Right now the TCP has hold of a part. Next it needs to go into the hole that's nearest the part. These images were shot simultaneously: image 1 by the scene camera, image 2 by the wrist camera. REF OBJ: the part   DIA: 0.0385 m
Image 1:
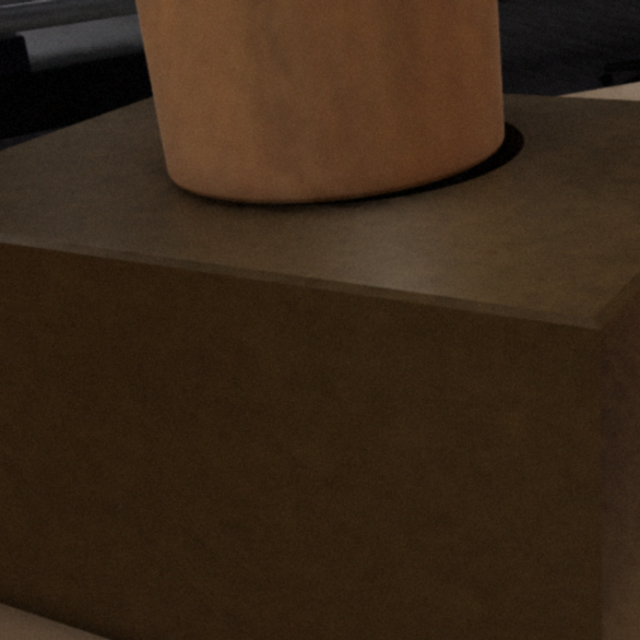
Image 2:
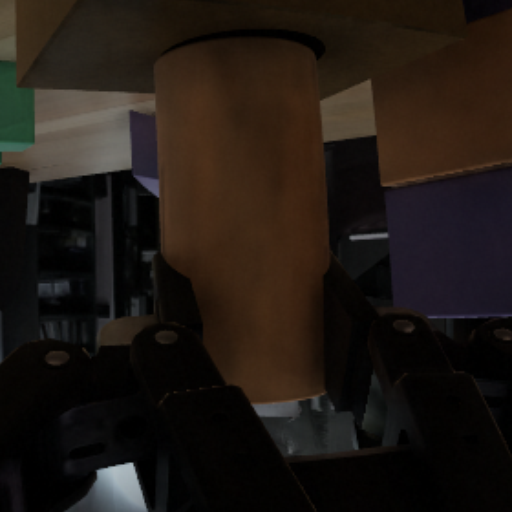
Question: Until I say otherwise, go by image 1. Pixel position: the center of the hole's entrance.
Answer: (355, 150)
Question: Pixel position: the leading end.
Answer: (338, 152)
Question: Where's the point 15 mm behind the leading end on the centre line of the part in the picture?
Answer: (321, 14)
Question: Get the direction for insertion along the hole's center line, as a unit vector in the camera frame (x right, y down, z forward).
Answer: [0.07, 0.88, 0.47]
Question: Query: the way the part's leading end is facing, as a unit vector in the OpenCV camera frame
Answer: [0.08, 0.88, 0.47]
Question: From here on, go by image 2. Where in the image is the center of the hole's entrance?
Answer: (242, 57)
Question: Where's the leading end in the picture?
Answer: (234, 61)
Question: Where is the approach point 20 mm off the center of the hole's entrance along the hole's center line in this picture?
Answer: (248, 141)
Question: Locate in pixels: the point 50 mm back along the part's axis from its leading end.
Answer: (245, 278)
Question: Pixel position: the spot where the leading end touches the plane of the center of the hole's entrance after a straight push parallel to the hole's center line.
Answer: (234, 60)
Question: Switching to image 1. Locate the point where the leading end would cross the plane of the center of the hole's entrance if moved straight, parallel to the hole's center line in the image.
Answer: (338, 156)
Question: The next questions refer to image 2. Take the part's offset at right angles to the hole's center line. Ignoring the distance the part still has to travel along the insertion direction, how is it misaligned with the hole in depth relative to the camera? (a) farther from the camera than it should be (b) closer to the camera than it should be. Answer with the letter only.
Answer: a
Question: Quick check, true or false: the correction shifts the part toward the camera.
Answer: True
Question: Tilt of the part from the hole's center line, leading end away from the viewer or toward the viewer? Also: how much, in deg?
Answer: 0 deg
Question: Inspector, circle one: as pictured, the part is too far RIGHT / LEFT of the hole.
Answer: Left
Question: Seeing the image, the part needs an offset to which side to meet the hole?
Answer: The right
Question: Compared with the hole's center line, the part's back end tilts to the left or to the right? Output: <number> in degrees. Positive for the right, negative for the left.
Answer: -1
